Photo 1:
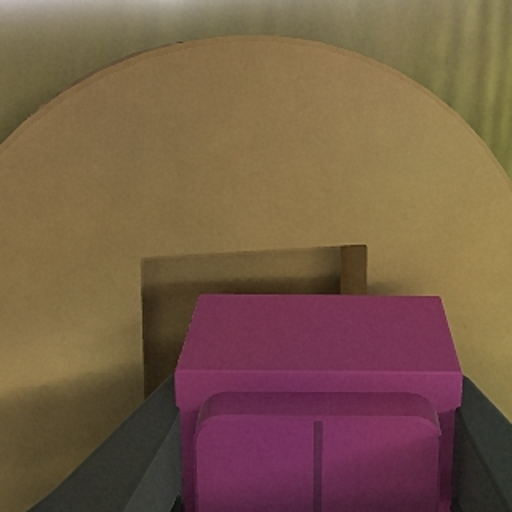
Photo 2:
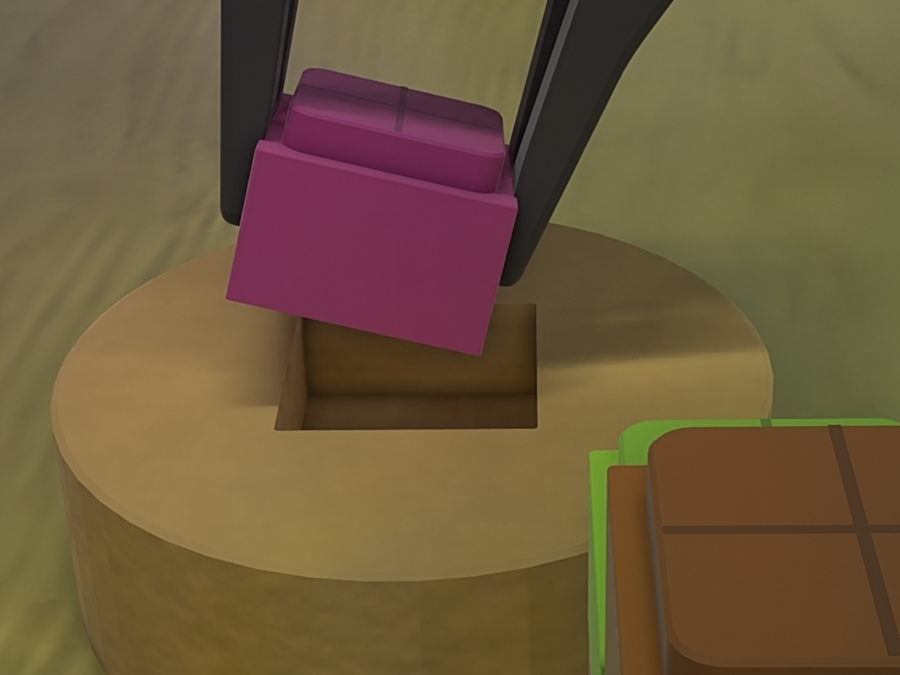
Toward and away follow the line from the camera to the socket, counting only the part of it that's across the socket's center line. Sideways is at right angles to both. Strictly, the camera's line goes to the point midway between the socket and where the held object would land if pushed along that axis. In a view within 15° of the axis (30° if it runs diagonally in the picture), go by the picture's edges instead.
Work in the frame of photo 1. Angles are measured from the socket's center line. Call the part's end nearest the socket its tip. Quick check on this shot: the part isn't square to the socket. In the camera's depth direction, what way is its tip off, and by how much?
Toward the camera, 2°
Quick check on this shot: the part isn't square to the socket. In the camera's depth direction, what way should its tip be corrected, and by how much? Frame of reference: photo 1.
Away from the camera, 2°
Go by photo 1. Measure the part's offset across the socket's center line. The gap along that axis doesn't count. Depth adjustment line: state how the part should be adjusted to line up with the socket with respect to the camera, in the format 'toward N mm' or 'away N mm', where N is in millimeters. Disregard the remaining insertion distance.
toward 5.7 mm
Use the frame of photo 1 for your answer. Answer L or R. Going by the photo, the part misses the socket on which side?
R
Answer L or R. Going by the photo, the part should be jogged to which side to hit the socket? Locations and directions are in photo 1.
L
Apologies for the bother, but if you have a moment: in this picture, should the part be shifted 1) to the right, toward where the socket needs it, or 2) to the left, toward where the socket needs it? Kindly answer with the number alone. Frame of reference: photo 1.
2
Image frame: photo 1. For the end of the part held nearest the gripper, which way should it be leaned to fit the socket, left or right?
right
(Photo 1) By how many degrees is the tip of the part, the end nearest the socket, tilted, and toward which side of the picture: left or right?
18° to the right
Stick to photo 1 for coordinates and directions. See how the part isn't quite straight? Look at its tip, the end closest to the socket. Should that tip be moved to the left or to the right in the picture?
Left
